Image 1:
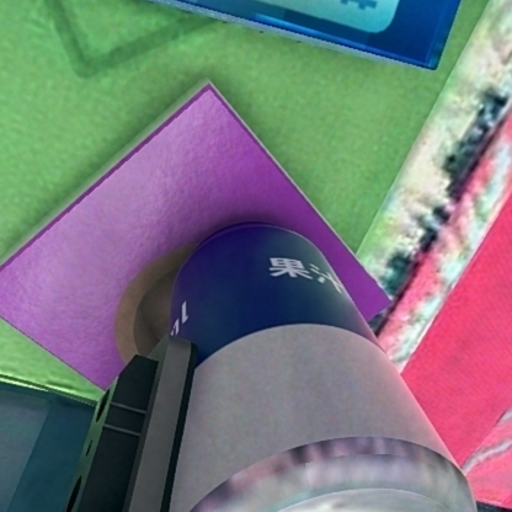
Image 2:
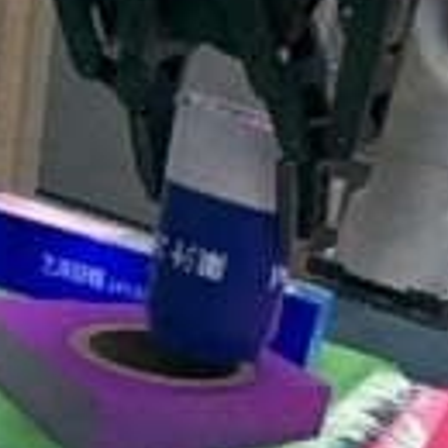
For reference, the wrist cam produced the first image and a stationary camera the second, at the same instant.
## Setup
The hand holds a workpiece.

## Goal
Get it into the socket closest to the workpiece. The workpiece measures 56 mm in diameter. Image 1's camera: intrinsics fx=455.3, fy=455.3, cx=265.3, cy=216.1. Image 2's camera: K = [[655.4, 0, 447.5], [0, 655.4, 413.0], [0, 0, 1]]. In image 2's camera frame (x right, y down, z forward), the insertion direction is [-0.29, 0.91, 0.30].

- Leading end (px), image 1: [250, 284]
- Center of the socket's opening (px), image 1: [213, 328]
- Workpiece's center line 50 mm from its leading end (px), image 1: [275, 379]
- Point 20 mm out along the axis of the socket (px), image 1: [217, 363]
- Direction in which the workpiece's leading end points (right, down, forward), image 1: [-0.17, -0.36, 0.92]
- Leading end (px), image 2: [206, 343]
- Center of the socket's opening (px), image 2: [167, 353]
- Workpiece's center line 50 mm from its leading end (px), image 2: [228, 233]
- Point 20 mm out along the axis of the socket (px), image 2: [175, 307]
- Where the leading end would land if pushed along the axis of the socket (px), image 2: [205, 348]
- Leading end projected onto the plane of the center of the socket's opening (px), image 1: [249, 281]
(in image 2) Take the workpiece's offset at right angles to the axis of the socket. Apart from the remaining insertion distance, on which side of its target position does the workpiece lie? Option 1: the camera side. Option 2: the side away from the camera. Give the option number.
2
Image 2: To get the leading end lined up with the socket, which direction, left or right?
Left
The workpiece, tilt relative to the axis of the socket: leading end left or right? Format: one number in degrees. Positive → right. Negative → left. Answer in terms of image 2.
0
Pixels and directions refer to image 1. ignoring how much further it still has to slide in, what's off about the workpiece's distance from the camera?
it's too close
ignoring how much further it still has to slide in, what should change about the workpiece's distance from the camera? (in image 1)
make it farther
